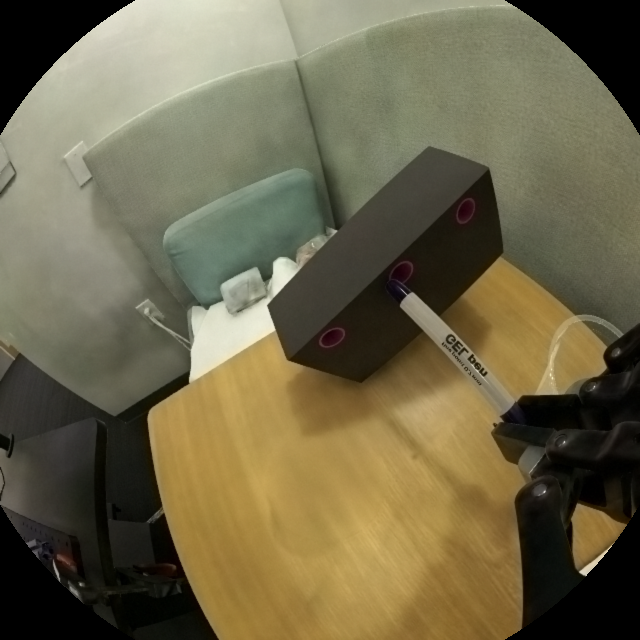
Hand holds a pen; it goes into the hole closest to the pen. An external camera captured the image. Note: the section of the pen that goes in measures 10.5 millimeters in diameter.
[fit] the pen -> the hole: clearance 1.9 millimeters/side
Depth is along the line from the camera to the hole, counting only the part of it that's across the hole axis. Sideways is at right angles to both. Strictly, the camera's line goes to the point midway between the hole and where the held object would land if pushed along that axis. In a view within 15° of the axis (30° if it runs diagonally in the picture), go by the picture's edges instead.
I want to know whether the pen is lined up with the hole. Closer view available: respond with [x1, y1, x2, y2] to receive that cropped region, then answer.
[340, 240, 440, 340]
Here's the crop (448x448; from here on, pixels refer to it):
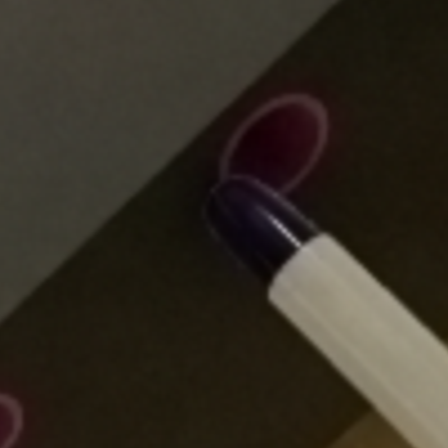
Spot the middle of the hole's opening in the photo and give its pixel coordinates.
(274, 151)
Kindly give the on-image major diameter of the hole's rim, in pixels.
112
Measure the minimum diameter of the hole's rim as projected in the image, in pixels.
68
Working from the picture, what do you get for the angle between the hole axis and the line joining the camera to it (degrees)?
53
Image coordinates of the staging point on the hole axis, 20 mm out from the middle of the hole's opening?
(371, 248)
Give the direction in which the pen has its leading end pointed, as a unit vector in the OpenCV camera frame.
[-0.55, -0.69, 0.47]
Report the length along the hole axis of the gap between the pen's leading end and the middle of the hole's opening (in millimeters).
1.8
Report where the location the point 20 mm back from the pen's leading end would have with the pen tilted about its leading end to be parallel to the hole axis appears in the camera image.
(313, 294)
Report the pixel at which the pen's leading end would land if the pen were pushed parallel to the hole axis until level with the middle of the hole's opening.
(210, 182)
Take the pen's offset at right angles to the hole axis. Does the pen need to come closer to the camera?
No.
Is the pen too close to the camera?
Yes.
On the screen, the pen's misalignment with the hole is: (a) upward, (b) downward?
(b) downward
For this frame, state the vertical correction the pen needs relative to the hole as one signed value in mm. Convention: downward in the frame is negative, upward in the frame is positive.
+8.6 mm
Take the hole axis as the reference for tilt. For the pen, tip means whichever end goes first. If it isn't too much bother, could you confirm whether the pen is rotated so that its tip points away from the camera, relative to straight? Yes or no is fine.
No
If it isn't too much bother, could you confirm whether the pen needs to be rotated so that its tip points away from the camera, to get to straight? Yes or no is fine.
Yes
